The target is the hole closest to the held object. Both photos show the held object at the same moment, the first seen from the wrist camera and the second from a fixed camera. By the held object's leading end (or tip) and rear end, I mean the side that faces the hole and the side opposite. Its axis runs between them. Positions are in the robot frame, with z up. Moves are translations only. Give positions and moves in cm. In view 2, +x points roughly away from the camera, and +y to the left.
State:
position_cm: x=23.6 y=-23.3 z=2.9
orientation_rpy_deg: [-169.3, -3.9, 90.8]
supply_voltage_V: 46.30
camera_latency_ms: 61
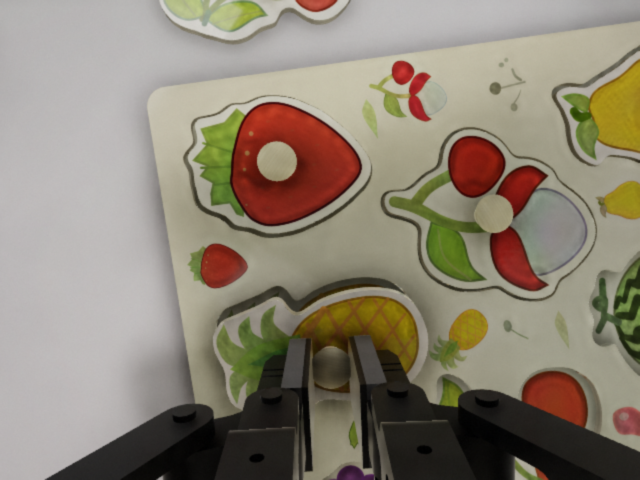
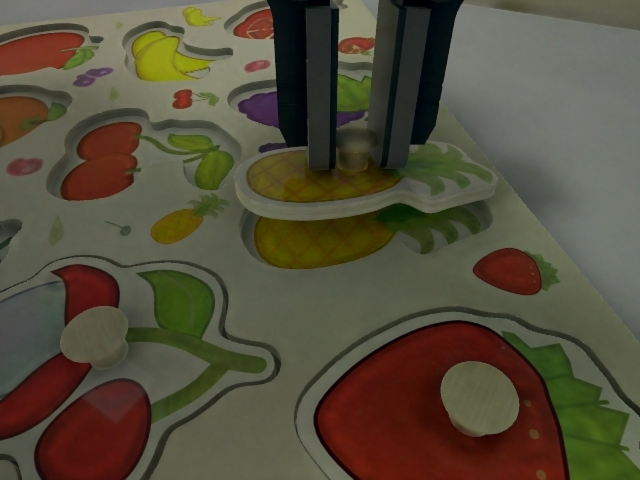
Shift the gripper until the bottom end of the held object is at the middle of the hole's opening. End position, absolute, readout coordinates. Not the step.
x=23.6 y=-23.3 z=1.9

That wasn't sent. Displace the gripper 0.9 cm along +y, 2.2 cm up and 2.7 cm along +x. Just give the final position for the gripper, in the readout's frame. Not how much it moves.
x=26.3 y=-22.4 z=5.1
